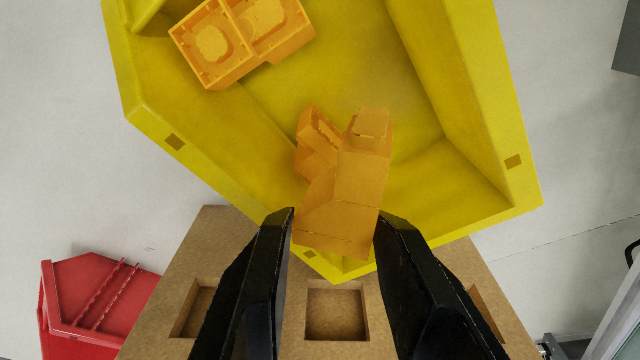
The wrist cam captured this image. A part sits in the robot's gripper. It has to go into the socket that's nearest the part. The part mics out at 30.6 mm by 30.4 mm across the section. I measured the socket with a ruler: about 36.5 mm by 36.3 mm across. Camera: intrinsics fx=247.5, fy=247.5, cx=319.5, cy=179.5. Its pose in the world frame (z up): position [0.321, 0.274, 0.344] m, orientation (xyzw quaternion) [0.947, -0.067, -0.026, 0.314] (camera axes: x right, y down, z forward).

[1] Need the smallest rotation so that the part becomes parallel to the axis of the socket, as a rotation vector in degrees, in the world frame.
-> [1, 0, 1]

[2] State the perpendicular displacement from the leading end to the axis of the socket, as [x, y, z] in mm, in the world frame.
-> [3.1, -0.5, 2.0]

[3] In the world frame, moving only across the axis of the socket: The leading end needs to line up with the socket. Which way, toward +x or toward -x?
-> +x

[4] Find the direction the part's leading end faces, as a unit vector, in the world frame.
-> [-0.18, -0.98, 0.01]

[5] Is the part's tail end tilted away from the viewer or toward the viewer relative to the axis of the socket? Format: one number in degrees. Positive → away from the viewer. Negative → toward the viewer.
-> 1

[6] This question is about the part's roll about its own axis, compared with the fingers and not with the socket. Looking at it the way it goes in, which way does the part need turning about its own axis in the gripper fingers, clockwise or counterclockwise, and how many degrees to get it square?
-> 16° counterclockwise

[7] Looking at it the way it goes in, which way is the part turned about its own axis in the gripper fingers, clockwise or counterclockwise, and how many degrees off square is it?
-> 16° clockwise

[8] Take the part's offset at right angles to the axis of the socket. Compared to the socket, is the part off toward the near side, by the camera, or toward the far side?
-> Toward the far side, 1.6 mm.

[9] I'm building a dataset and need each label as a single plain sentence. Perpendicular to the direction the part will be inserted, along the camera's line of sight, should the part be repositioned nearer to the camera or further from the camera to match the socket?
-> It should be repositioned nearer to the camera.

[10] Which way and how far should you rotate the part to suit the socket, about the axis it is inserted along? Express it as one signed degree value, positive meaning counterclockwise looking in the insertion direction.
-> +14°

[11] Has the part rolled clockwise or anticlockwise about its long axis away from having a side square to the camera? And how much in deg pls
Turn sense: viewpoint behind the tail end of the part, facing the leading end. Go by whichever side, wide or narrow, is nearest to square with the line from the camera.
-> Clockwise, 8°
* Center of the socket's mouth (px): [335, 307]
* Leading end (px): [336, 225]
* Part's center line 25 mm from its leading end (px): [341, 179]
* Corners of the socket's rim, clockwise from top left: [306, 279], [362, 280], [370, 341], [303, 340]
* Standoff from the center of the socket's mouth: 69.2 mm
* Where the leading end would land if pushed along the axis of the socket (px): [330, 303]
